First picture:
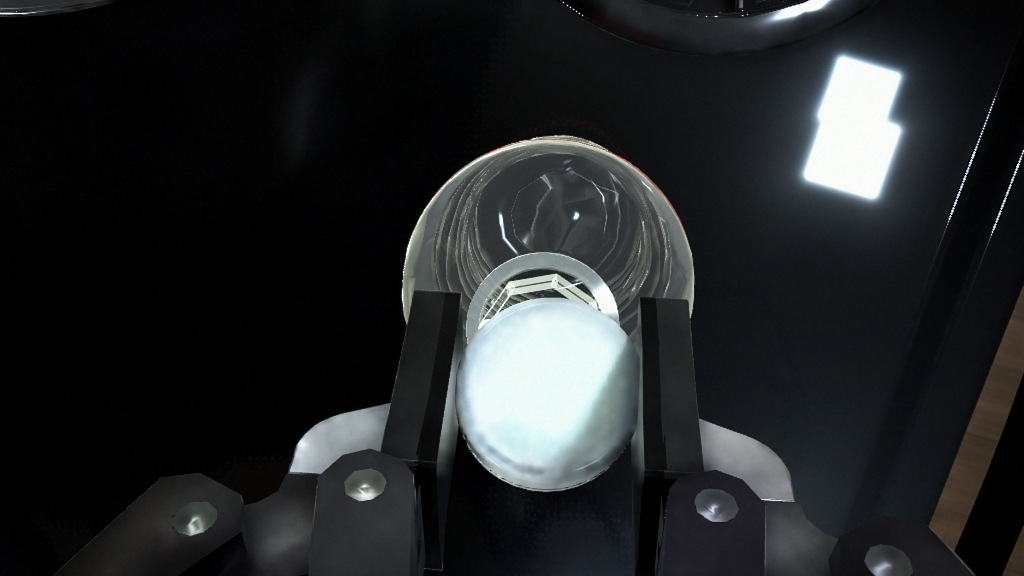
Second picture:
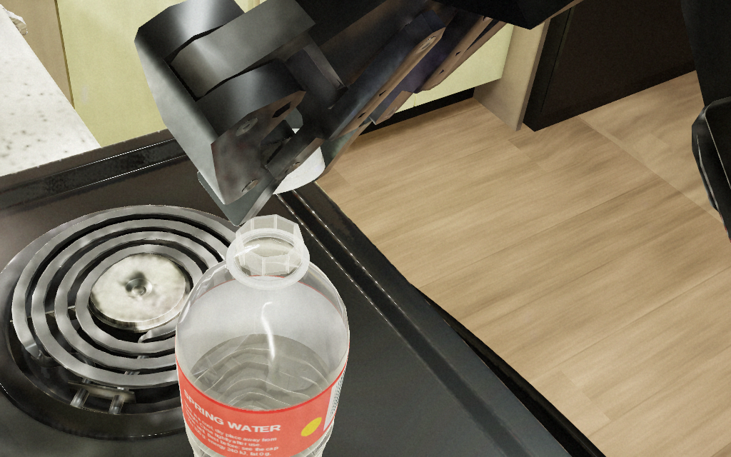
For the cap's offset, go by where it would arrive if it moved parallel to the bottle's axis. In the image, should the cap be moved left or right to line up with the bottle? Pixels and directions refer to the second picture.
Left
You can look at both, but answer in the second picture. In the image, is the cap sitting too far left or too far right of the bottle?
Right
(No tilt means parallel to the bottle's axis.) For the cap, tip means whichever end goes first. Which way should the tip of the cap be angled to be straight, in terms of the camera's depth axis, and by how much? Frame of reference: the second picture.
Away from the camera, 20°
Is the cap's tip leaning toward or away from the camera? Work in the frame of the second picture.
It's leaning toward the camera.
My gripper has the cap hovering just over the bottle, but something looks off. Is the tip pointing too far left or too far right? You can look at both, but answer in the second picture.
Too far right.
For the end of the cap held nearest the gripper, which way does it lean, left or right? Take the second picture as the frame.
left
